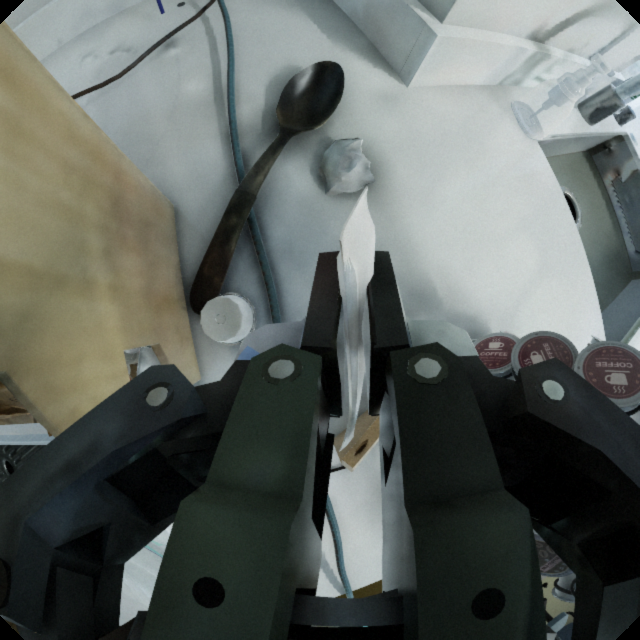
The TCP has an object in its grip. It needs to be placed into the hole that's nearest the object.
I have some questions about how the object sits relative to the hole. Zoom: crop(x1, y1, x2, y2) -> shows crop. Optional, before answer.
crop(300, 400, 400, 500)
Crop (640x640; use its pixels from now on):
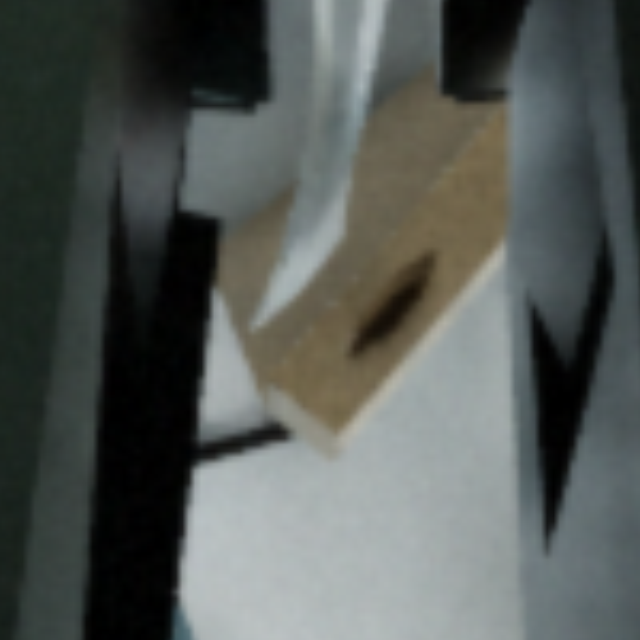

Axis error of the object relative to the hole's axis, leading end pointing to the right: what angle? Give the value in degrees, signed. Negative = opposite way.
1

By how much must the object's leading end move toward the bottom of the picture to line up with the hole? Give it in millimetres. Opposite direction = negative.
2.4

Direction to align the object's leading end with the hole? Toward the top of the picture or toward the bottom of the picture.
Down

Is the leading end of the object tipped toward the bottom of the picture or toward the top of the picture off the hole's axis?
Up
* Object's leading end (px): [297, 286]
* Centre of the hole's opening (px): [392, 305]
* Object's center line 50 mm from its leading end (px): [298, 209]
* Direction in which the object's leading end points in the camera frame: [0.08, 0.54, 0.84]
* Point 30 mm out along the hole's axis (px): [408, 247]

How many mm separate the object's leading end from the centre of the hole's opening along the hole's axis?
Hard to tell from nearly end-on: roughly 0 to 20 mm. A look from the side would help.
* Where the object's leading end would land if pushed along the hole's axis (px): [297, 290]
